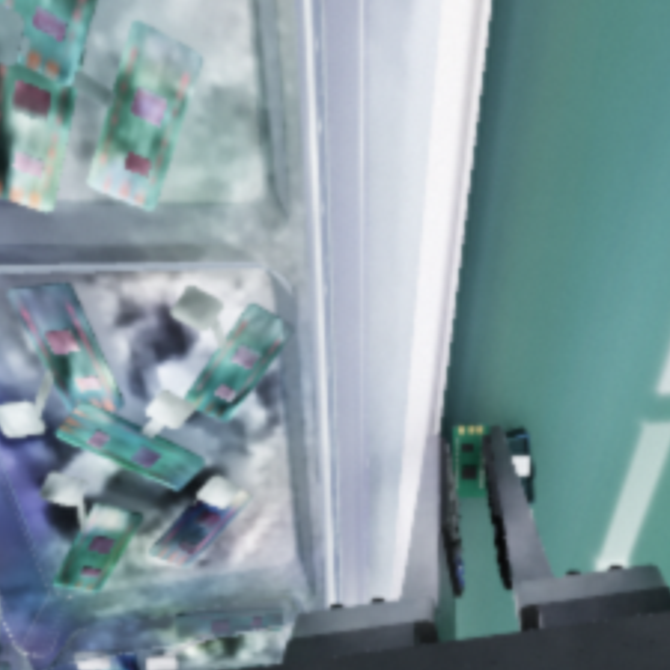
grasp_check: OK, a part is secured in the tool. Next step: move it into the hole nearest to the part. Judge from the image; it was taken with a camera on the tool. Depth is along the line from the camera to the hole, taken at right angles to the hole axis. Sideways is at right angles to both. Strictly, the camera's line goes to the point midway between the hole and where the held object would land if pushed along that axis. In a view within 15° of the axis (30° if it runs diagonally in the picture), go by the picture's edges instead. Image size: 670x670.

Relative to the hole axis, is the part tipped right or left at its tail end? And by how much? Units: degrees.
13° left
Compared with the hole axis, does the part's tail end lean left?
yes
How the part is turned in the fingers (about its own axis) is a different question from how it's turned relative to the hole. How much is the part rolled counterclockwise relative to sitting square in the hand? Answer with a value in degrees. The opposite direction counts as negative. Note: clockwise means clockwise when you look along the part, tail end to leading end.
-9
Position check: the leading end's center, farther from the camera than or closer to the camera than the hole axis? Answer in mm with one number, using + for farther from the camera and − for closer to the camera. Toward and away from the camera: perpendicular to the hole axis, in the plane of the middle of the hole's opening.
-23
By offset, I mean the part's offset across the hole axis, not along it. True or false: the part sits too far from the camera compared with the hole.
False
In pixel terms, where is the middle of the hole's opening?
[512, 475]
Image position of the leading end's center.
[469, 461]
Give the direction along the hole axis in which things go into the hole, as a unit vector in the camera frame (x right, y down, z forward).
[-0.28, -0.53, 0.80]
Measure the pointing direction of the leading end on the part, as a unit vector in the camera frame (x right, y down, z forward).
[-0.05, -0.58, 0.81]
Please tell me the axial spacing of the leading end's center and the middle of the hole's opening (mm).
9
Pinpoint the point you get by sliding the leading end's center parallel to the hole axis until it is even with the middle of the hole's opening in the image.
[461, 444]
